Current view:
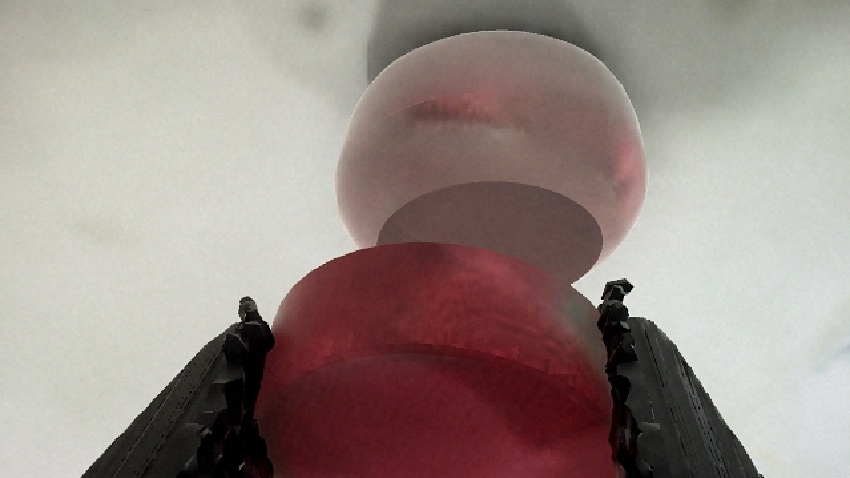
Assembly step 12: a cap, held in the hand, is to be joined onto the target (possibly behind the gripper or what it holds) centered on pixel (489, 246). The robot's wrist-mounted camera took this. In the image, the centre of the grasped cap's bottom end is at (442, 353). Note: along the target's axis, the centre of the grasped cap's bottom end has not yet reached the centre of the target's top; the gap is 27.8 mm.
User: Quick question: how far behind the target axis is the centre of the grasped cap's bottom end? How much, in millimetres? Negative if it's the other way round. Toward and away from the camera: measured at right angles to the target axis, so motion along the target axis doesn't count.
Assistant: -9
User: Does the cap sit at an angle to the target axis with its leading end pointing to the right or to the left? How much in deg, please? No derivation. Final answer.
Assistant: right, 2°
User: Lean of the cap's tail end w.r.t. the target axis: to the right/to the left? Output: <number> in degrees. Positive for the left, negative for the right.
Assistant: 2
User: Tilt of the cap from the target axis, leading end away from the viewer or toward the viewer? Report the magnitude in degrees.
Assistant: toward, 1°
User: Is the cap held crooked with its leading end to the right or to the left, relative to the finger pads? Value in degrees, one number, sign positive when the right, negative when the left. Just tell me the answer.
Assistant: 1
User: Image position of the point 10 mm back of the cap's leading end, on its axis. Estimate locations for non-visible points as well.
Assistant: (435, 431)
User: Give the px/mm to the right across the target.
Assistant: 8.1
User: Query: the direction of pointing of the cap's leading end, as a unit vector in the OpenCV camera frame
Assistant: [0.09, -0.62, 0.78]
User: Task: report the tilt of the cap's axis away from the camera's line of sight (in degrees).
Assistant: 46°
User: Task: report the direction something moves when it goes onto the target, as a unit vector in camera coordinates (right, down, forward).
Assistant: [0.06, -0.61, 0.79]
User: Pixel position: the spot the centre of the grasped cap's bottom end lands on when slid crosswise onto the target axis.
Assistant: (489, 418)
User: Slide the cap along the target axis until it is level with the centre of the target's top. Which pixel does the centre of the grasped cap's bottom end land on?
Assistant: (450, 184)
